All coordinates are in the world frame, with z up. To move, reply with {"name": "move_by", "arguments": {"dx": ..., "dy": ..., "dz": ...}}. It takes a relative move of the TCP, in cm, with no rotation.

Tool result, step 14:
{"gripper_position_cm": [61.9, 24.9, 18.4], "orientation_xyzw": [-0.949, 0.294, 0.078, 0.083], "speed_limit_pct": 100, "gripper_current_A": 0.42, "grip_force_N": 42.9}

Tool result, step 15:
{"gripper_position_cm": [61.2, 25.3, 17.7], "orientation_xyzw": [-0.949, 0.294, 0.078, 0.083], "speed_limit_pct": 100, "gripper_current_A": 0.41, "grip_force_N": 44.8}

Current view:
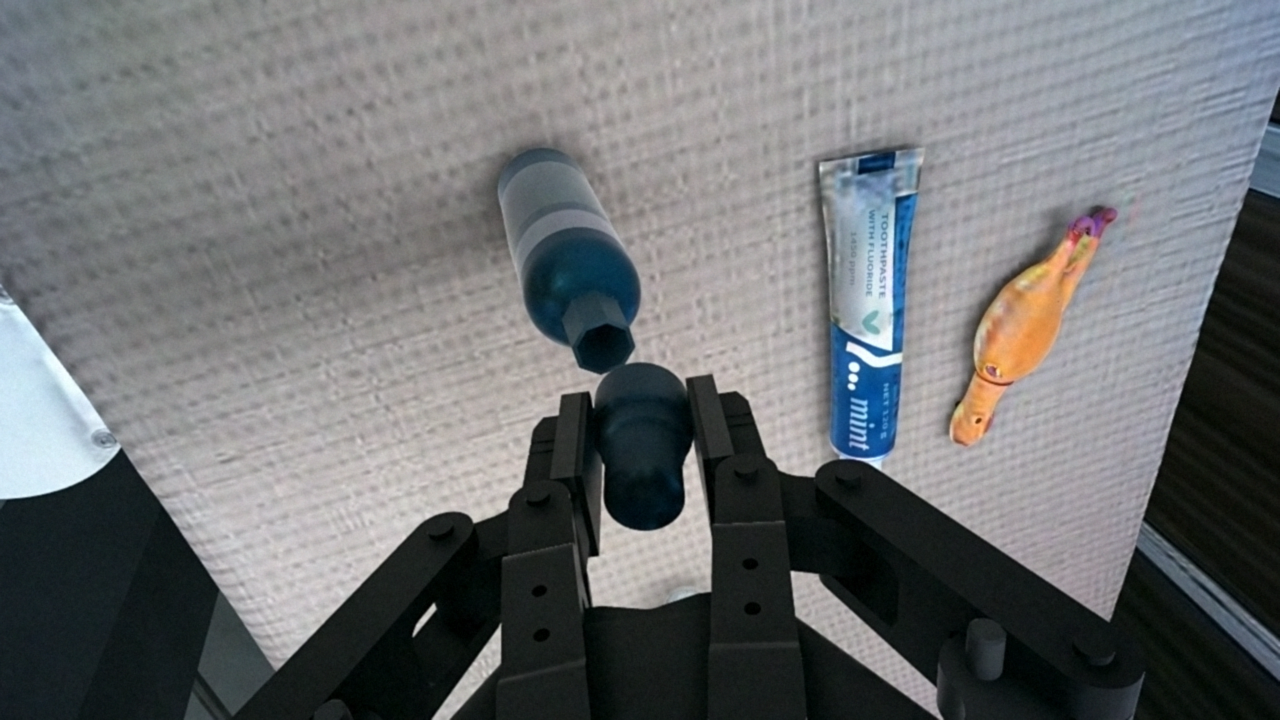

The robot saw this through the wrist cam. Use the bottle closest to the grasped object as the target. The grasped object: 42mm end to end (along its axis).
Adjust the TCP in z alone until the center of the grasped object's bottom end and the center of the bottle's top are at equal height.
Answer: {"name": "move_by", "arguments": {"dx": 0.0, "dy": 0.0, "dz": -2.9}}

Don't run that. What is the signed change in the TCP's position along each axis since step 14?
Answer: [-0.7, 0.4, -0.7]
